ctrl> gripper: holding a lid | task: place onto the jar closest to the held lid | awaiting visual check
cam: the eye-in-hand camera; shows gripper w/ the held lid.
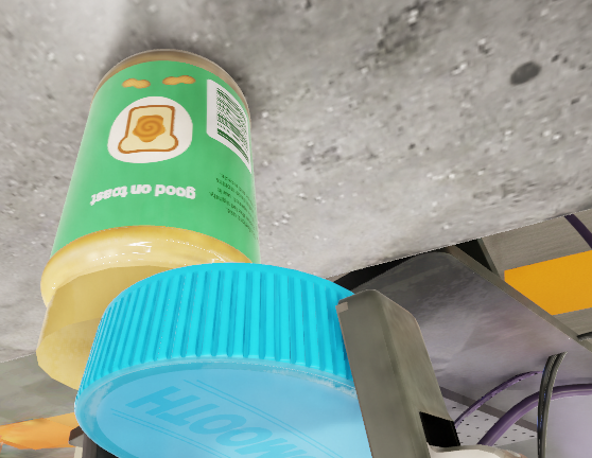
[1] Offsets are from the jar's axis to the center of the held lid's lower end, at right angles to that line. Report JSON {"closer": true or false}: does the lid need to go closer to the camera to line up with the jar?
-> {"closer": false}
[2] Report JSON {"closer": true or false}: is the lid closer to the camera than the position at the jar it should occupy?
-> {"closer": true}
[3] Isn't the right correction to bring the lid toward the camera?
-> No
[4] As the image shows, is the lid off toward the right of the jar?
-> Yes
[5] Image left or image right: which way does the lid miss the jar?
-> Image right
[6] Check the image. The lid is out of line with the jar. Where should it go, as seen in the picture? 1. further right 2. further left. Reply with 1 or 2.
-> 2
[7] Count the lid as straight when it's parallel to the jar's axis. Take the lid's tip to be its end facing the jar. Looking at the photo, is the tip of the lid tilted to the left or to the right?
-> To the right.
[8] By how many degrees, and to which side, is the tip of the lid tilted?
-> 6° to the right
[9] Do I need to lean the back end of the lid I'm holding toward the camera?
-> No.
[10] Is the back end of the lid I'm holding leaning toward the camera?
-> Yes.
